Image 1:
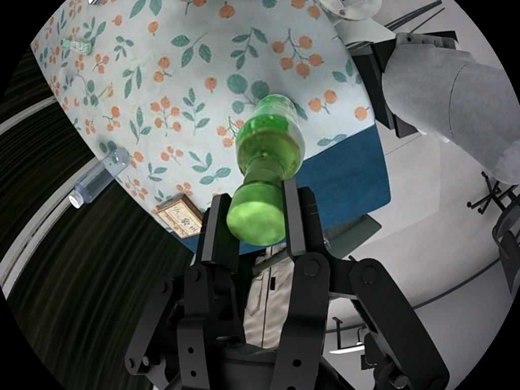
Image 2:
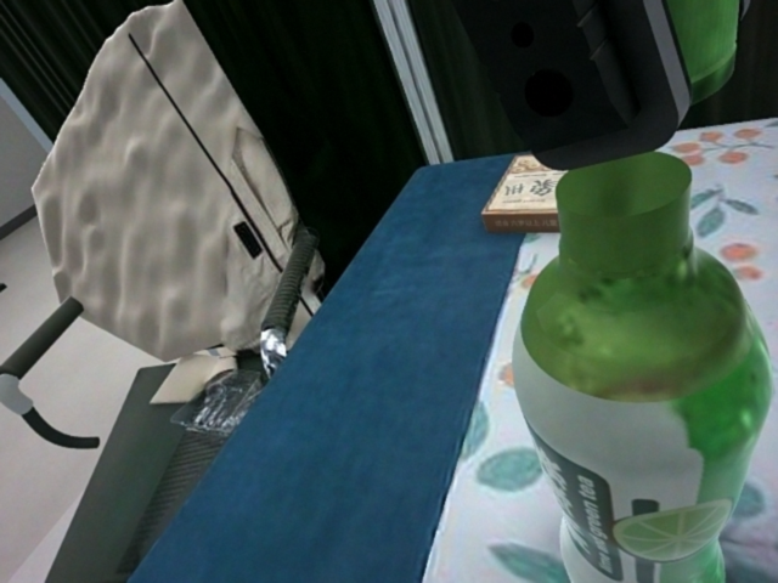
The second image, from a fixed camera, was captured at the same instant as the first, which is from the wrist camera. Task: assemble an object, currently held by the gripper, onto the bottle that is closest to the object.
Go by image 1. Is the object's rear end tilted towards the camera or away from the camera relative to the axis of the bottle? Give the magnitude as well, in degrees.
1° towards
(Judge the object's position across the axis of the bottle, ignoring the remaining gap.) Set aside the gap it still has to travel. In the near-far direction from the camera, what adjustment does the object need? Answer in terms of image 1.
Move it farther from the camera.
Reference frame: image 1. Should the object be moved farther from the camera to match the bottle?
Yes
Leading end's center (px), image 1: (261, 203)
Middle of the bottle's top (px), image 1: (262, 186)
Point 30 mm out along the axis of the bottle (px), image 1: (256, 221)
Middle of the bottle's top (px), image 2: (619, 180)
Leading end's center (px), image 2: (626, 84)
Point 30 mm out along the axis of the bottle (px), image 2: (610, 25)
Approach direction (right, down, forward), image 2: [0.34, 0.73, 0.59]
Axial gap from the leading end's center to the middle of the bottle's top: 20.6 mm
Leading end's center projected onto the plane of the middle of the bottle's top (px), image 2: (630, 187)
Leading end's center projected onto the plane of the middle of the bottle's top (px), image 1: (264, 182)
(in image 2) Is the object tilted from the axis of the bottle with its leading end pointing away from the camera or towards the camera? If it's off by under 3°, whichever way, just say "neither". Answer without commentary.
neither
